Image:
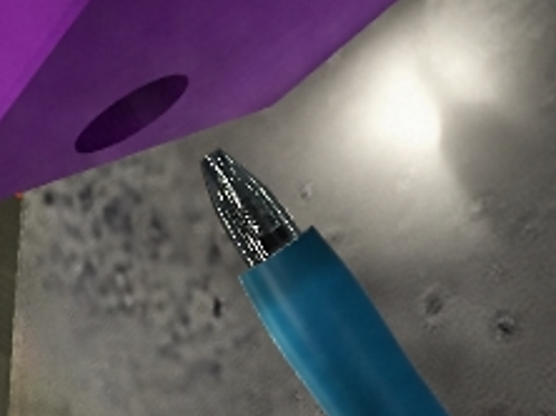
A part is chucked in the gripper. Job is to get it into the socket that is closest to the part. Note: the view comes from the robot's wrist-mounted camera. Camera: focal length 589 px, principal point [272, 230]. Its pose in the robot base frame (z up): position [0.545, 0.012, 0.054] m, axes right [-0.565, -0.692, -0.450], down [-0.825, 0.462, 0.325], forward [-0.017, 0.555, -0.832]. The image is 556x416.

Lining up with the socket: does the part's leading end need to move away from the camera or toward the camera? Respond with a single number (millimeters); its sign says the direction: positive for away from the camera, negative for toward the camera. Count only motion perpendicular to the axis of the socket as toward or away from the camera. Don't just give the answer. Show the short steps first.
Leading end at [210, 155], socket at [133, 115]
Gap along the axis ≈ 7.5 mm
Pushed straight in, it lands at [170, 97]
Its miss has a component of 5.5 px away from the camera
Scale that way ≈ 2.62 px/mm
Offset = 5.5 / 2.62 = 2.1 mm
=> -2.1
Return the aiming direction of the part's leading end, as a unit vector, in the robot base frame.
[1.00, 0.01, -0.01]
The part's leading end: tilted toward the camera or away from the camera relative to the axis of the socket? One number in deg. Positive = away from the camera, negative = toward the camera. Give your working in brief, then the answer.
Leading end at [210, 155]
20 mm back along its center line: [316, 310]
If it were straight, that would be at [316, 310]
The difference has a component of 0.4 px toward the camera
At about 1.63 px/mm, that's 0.4 / 1.63 = 0.2 mm
Its tail end leans asin(0.2 / 20) = 1° that way, so its leading end points away from the camera
=> +1
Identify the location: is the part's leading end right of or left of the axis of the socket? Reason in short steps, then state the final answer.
Leading end at [210, 155], socket at [133, 115]
Gap along the axis ≈ 7.5 mm
Pushed straight in, it lands at [170, 97]
Its miss has a component of 40.8 px right
Scale that way ≈ 9.62 px/mm
Offset = 40.8 / 9.62 = 4.2 mm
=> right
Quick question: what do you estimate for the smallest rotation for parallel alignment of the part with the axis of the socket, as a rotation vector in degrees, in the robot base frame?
[0, -1, 0]
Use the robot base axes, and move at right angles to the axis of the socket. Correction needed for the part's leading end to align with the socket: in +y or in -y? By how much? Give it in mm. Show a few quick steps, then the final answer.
Move right ≈ -4.2 mm, along [0.00, -0.80, -0.60]
Move away from the camera ≈ -2.1 mm, along [0.00, 0.60, -0.80]
y: -4.2 × -0.8 + -2.1 × 0.6 = 2.1 mm
=> 2.1 mm +y
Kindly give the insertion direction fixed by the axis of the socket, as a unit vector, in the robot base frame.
[1.00, 0.00, 0.00]
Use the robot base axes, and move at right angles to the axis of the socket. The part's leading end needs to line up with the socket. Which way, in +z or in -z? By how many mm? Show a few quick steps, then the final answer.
Move right ≈ -4.2 mm, along [0.00, -0.80, -0.60]
Move away from the camera ≈ -2.1 mm, along [0.00, 0.60, -0.80]
z: -4.2 × -0.6 + -2.1 × -0.8 = 4.2 mm
=> 4.2 mm +z
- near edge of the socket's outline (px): [119, 99]
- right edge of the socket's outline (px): [188, 78]
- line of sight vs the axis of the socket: 75 deg
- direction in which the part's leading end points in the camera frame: [-0.56, -0.83, -0.01]
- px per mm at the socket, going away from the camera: 2.7
